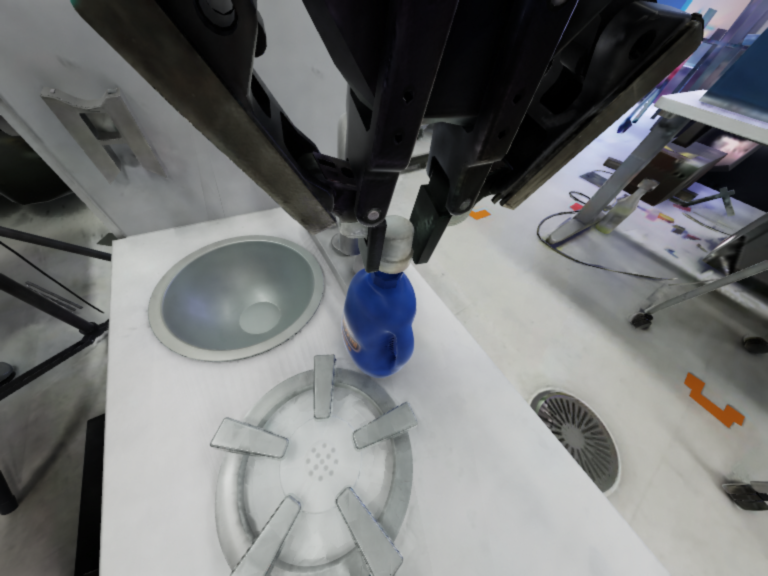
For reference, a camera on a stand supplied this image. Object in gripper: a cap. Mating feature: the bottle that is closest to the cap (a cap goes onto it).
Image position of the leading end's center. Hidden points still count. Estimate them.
[389, 257]

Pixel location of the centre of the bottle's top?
[387, 269]

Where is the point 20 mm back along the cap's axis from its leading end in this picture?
[395, 232]

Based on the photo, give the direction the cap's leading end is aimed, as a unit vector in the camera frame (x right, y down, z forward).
[-0.12, 0.55, 0.82]

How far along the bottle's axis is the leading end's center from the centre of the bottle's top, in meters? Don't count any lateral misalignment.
0.0108 m

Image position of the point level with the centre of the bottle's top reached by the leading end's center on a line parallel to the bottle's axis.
[387, 269]

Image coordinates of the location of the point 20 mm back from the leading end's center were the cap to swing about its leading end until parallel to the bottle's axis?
[395, 230]

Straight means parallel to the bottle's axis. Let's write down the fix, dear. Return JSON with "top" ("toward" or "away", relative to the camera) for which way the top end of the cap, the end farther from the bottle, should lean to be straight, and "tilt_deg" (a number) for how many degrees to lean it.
{"top": "away", "tilt_deg": 4}

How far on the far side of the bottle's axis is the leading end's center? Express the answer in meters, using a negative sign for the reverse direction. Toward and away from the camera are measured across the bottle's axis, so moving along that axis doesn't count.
-0.0006

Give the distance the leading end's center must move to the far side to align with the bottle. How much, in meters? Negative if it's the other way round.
0.0006

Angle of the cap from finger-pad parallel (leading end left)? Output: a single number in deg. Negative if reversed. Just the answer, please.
1
